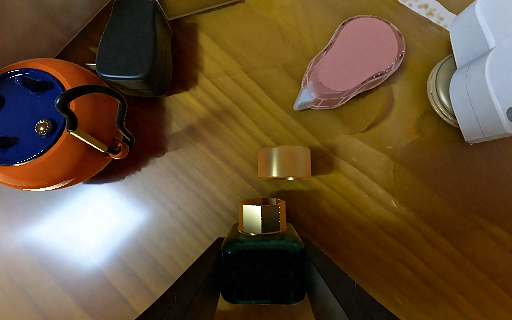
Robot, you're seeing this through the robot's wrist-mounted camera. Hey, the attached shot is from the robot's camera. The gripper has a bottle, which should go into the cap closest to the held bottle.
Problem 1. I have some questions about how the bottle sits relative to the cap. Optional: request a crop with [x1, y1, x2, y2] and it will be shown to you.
[170, 120, 370, 320]
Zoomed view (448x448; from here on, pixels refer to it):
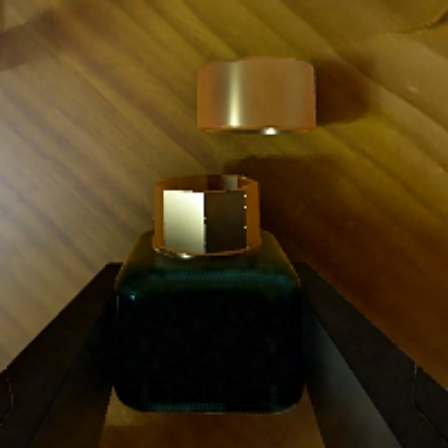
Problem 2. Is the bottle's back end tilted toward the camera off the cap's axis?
No
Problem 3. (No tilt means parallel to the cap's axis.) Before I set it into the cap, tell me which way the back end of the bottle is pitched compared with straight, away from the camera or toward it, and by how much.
Away from the camera by 4°
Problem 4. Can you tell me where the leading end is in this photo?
(205, 180)
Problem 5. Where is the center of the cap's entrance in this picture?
(255, 131)
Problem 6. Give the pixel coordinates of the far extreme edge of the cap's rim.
(252, 133)
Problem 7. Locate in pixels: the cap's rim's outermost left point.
(203, 131)
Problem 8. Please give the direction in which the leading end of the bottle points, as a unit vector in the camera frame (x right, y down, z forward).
[-0.01, -1.00, 0.08]
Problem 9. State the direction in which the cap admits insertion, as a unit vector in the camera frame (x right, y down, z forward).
[0.01, -0.99, 0.15]
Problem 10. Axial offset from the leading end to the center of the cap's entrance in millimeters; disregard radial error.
12.4 mm
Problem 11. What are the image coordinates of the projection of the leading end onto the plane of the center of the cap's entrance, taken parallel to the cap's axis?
(205, 130)
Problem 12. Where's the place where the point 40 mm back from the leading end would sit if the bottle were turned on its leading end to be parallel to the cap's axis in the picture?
(204, 358)
